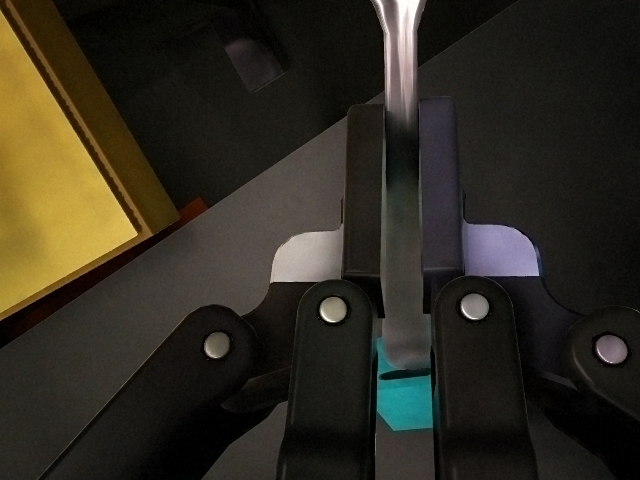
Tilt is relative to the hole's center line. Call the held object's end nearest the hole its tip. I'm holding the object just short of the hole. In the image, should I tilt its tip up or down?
Up

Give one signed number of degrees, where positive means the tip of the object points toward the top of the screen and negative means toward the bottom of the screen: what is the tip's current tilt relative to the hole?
-3.4

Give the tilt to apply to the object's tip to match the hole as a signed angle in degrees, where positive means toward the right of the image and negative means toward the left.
+15.2°

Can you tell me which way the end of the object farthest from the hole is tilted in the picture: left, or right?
Right

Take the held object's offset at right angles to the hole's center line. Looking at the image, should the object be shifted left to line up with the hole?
Yes
